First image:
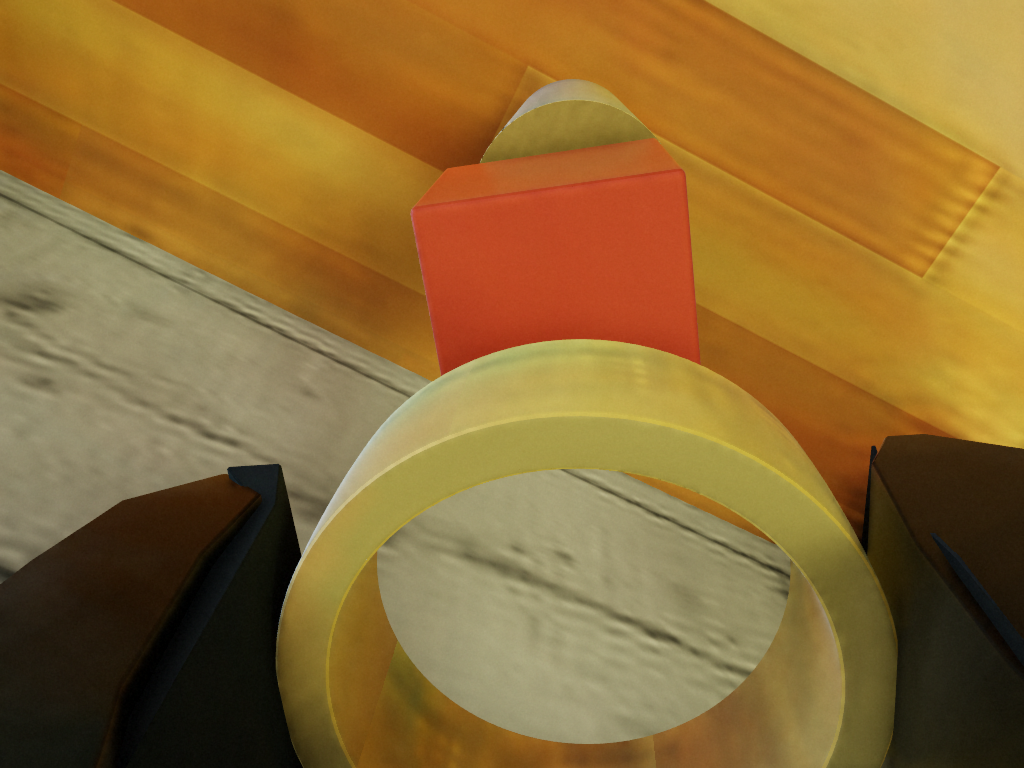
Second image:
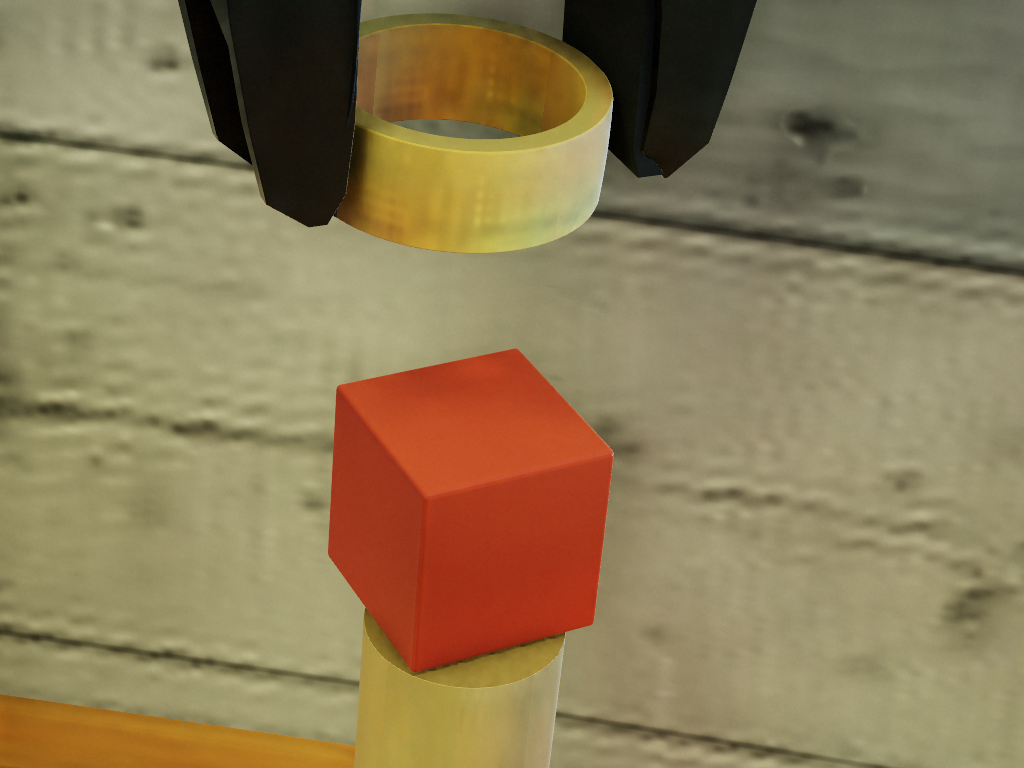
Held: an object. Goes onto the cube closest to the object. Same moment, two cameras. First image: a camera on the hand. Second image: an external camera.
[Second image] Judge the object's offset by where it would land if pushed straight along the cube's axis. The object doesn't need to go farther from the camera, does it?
No, it doesn't.

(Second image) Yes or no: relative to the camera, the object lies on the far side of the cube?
Yes

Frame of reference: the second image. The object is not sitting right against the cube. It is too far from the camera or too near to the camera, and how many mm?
Too far from the camera, by 10.8 mm.

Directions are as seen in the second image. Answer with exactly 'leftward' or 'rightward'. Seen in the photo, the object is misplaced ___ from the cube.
leftward
